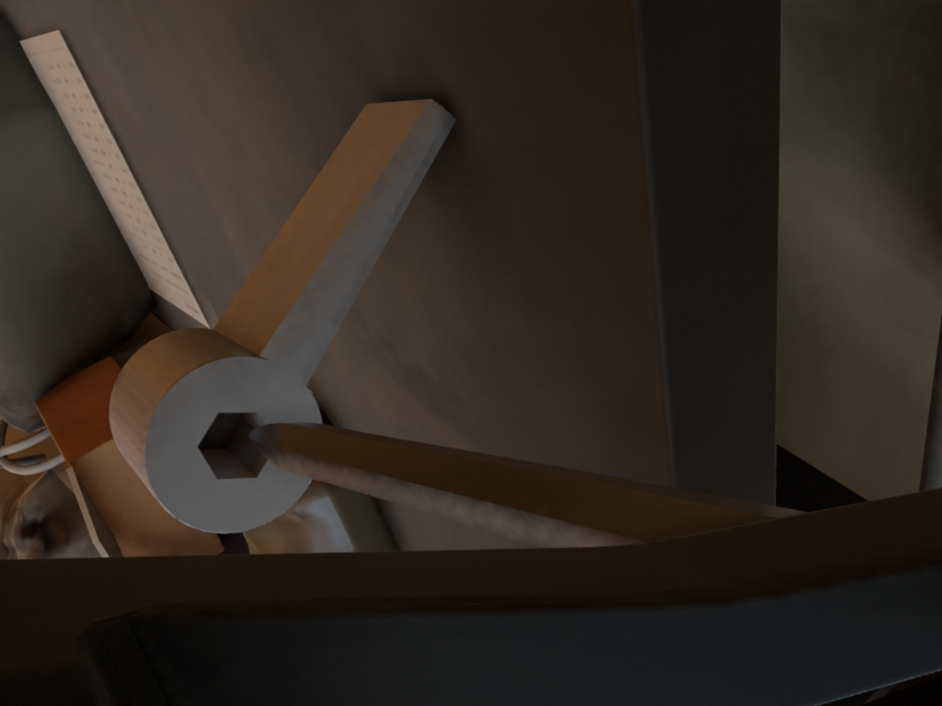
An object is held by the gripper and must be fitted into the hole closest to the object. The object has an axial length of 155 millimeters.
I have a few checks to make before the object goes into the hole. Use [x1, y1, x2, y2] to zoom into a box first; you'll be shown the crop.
[120, 310, 330, 520]
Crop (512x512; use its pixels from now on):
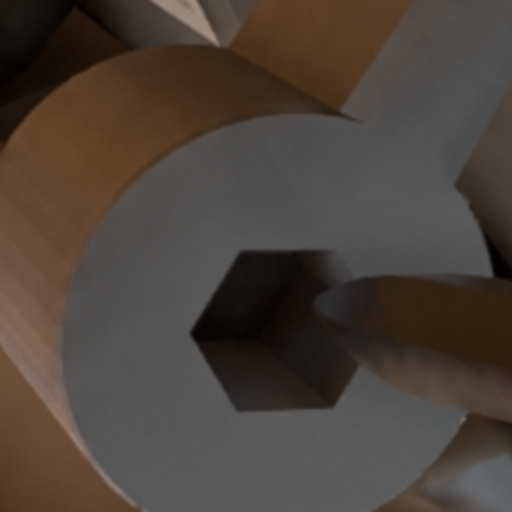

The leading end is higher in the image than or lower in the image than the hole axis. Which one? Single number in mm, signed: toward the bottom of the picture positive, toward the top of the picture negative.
-5.2

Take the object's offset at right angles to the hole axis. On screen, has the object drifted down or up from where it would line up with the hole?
Up

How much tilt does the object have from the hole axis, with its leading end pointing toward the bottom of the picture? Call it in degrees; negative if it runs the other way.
+9.1

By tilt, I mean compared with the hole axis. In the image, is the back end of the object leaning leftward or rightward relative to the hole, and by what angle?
Rightward, 3.1°

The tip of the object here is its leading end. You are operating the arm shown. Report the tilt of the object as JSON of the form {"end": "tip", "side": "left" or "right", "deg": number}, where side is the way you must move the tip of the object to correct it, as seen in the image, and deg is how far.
{"end": "tip", "side": "right", "deg": 3.1}

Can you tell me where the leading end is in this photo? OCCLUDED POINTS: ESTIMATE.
(322, 305)

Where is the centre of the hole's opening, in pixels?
(287, 330)

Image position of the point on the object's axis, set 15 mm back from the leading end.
(404, 324)

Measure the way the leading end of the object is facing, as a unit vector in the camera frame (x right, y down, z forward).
[-0.53, -0.01, 0.84]

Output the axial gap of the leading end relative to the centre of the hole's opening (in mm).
12.2 mm

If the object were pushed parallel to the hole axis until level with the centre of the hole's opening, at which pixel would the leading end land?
(271, 264)
